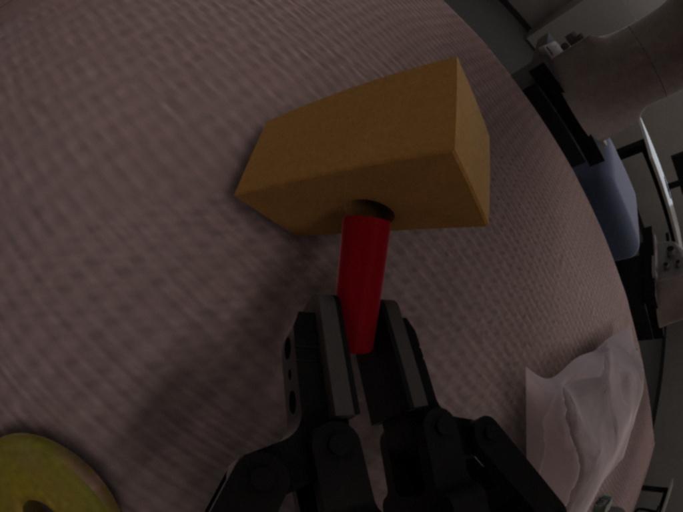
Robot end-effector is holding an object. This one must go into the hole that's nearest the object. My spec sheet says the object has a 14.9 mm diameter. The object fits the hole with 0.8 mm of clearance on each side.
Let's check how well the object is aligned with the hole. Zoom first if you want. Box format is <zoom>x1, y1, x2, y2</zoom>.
<zoom>220, 150, 480, 410</zoom>
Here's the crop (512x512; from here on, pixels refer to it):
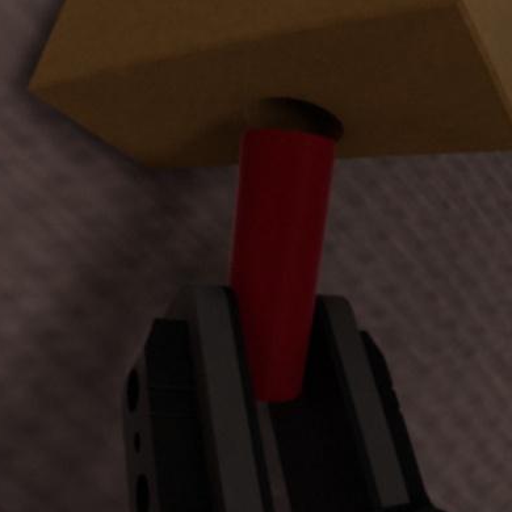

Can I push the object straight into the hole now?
Not yet. Swing the object's tail end 6° left and 15° towards the camera, pivoting on its leading end. Move the object 2.3 mm away from the camera. Then slide it straight in.
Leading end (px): (289, 139)
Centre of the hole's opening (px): (293, 123)
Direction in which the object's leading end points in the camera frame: [0.12, -0.99, 0.05]
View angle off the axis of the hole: 63°
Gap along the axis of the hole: 4.0 mm
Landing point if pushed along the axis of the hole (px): (294, 116)
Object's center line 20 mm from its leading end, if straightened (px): (261, 259)
